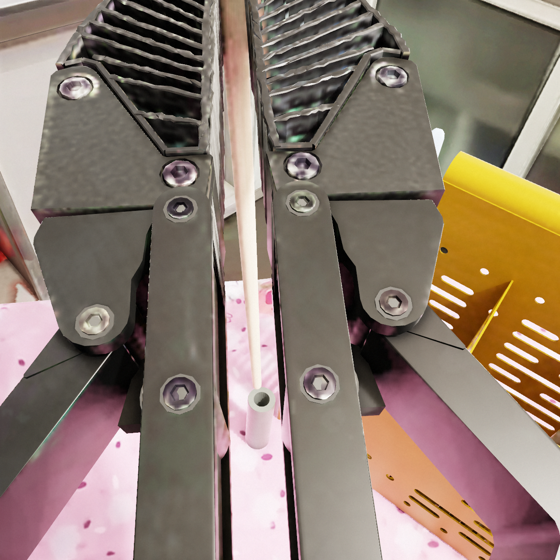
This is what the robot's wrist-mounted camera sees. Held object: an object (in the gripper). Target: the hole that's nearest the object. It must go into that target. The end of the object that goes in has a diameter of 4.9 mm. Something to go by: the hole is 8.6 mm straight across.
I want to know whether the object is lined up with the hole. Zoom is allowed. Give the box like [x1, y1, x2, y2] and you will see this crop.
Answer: [200, 330, 300, 430]
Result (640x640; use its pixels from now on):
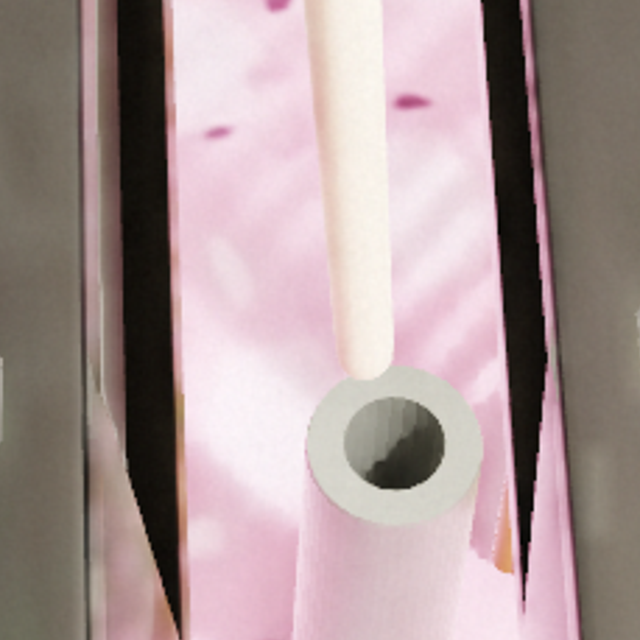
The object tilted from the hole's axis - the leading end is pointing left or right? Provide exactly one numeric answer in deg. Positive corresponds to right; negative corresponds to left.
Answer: 4.4
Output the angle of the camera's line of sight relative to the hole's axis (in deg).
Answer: 27.3 deg
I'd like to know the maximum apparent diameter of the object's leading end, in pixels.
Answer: 56 px
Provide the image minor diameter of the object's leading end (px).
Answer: 50 px
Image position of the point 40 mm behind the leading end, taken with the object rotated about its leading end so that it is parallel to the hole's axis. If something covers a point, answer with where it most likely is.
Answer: [390, 82]
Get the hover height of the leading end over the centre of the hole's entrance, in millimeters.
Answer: 18.9 mm
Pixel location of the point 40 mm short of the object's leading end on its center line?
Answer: [346, 79]
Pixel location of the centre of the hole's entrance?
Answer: [394, 443]
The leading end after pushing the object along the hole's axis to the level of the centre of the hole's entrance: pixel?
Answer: [355, 470]
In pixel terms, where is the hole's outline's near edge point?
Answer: [389, 490]
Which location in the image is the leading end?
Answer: [365, 360]
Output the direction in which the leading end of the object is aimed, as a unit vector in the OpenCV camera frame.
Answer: [0.00, 0.65, 0.76]
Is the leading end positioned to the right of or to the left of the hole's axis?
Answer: Left
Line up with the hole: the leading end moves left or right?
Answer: Right
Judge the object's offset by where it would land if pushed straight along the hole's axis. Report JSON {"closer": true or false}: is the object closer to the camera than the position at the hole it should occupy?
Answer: {"closer": true}
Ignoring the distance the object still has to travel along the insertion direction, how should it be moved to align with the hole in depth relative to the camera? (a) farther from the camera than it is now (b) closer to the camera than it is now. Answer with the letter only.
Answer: a
